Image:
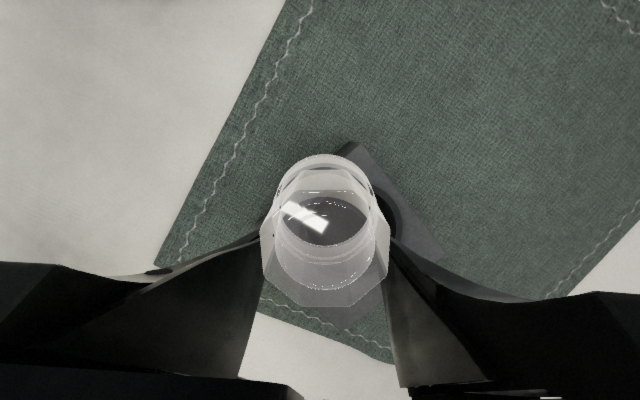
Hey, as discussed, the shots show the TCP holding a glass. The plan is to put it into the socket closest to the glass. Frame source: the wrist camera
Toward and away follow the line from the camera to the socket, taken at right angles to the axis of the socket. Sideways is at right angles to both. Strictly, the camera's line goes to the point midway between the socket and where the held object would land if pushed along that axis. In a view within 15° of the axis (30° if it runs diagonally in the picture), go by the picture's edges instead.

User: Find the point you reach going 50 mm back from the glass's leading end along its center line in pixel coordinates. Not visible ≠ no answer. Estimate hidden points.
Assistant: (324, 224)

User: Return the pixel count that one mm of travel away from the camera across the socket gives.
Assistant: 1.0

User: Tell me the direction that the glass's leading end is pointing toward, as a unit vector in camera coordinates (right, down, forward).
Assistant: [0.02, -0.26, 0.97]

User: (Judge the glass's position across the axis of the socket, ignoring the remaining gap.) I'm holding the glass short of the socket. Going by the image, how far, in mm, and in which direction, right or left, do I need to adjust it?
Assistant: 11 mm, right

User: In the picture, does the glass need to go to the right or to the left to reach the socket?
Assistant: It needs to go to the right.

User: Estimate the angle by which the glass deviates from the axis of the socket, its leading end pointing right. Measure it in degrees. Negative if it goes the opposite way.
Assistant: 4.7

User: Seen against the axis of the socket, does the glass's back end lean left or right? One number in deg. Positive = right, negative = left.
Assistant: -4.7

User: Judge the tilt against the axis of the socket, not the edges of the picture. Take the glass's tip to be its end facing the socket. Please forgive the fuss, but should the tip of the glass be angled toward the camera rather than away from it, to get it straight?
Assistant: Yes

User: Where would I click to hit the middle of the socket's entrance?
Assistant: (351, 233)

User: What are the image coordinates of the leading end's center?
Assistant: (324, 203)

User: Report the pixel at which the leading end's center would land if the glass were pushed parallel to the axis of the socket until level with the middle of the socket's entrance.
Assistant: (324, 201)

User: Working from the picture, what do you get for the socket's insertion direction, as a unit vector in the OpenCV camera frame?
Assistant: [-0.07, -0.26, 0.96]

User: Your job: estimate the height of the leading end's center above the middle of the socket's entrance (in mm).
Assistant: 5 mm

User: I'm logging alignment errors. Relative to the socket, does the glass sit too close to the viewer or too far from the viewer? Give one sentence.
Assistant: It sits too close to the viewer.

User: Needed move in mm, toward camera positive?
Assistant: -38 mm
